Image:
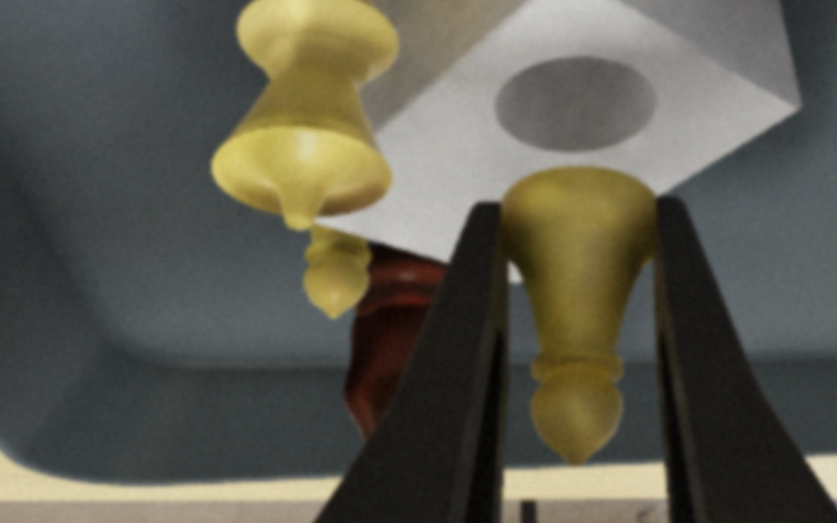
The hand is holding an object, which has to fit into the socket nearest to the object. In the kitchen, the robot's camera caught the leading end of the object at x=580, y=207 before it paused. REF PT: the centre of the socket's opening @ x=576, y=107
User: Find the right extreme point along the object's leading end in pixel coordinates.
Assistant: x=661, y=207

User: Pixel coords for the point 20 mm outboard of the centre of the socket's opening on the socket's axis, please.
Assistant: x=584, y=230

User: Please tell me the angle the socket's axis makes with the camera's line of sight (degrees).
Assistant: 54

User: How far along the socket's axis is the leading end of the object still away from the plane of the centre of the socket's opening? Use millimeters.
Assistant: 17 mm

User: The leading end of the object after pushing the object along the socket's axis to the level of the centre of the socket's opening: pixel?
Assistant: x=574, y=107

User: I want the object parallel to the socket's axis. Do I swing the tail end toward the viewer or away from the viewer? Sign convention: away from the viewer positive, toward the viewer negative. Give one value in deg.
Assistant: 1
